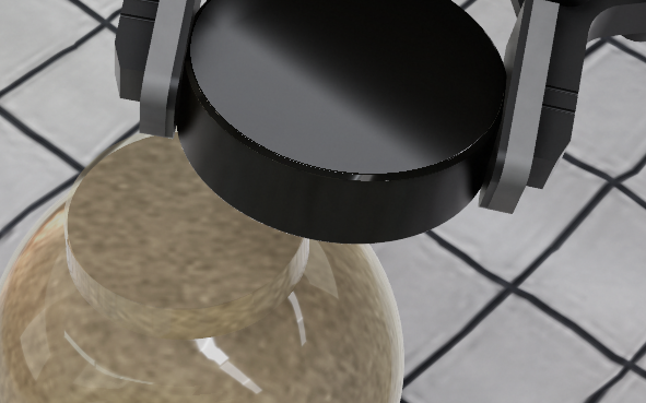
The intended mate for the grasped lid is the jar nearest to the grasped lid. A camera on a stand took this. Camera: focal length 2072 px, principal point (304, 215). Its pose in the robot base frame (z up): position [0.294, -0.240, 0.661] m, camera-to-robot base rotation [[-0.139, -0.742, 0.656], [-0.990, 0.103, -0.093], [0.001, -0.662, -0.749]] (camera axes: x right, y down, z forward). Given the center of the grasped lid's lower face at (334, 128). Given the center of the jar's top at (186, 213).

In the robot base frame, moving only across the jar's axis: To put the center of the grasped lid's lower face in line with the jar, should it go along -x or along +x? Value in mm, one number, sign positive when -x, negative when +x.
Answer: -12
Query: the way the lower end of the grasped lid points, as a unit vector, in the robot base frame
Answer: [-0.03, 0.14, -0.99]
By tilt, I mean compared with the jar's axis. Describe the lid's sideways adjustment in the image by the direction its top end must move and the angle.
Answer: Left, 8°
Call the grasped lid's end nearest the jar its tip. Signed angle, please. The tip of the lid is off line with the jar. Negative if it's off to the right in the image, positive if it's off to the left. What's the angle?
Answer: 8°
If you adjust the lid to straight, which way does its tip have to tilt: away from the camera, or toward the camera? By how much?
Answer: Away from the camera, 3 degrees
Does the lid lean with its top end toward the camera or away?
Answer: away
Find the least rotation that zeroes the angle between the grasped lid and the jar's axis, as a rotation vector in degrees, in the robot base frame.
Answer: [-8, -2, 0]
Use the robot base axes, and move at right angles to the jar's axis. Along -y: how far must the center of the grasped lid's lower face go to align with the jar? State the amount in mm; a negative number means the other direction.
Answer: -30
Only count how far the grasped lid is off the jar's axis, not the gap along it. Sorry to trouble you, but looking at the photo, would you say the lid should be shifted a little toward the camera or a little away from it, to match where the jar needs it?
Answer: away
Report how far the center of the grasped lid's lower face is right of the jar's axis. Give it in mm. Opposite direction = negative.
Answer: 31
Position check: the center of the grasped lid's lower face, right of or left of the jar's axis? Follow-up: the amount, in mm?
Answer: Right, 31 mm
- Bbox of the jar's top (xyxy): [64, 124, 309, 308]
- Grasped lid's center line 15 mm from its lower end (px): (345, 72)
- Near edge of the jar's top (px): (185, 309)
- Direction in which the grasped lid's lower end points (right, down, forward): [-0.14, 0.69, 0.71]
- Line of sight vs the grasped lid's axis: 47°
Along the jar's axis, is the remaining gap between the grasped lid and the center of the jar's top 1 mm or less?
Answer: No
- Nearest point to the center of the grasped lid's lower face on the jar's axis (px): (179, 101)
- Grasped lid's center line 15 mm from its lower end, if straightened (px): (335, 74)
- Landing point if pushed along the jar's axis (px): (332, 240)
